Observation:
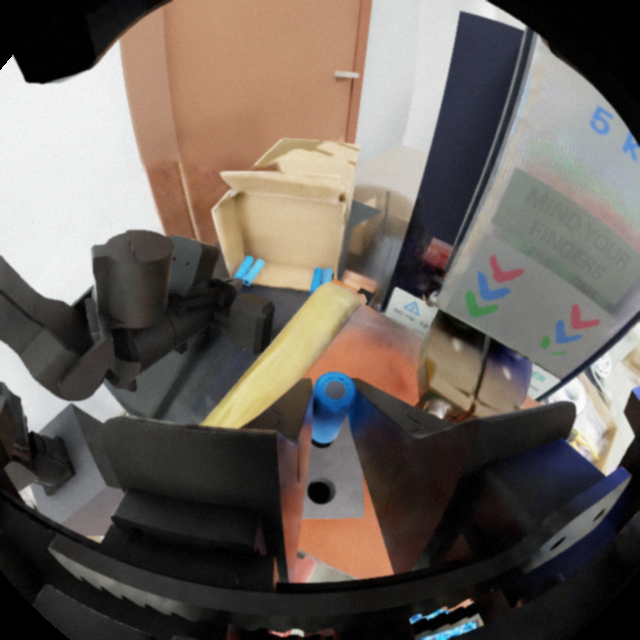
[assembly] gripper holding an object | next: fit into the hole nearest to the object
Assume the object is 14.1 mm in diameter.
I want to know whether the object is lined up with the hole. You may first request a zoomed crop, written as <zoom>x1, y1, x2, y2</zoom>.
<zoom>250, 380, 360, 490</zoom>
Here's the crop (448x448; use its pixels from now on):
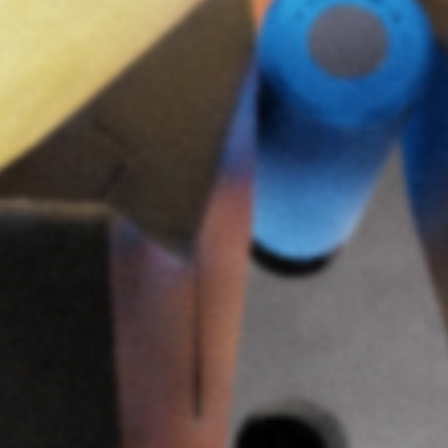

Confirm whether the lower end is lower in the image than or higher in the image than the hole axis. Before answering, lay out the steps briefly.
Lower end at [299, 202], hole at [292, 225]
Gap along the axis ≈ 23.3 mm
Pushed straight in, it lands at [287, 245]
Its miss has a component of 19.7 px down in the image
Scale that way ≈ 6.89 px/mm
Offset = 19.7 / 6.89 = 2.9 mm
Final answer: lower

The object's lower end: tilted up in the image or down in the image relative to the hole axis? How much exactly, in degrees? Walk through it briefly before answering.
Lower end at [299, 202]
50 mm back along its center line: [348, 39]
If it were straight, that would be at [345, 40]
The difference has a component of 0.7 px up in the image
At about 11.54 px/mm, that's 0.7 / 11.54 = 0.1 mm
Its top leans asin(0.1 / 50) = 0° that way
Final answer: 0°
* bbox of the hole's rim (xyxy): [238, 175, 346, 277]
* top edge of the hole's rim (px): [292, 174]
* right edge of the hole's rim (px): [346, 225]
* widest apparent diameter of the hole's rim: 109 px
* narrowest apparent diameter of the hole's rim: 102 px
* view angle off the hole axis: 14°
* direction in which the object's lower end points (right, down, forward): [-0.06, 0.61, 0.79]
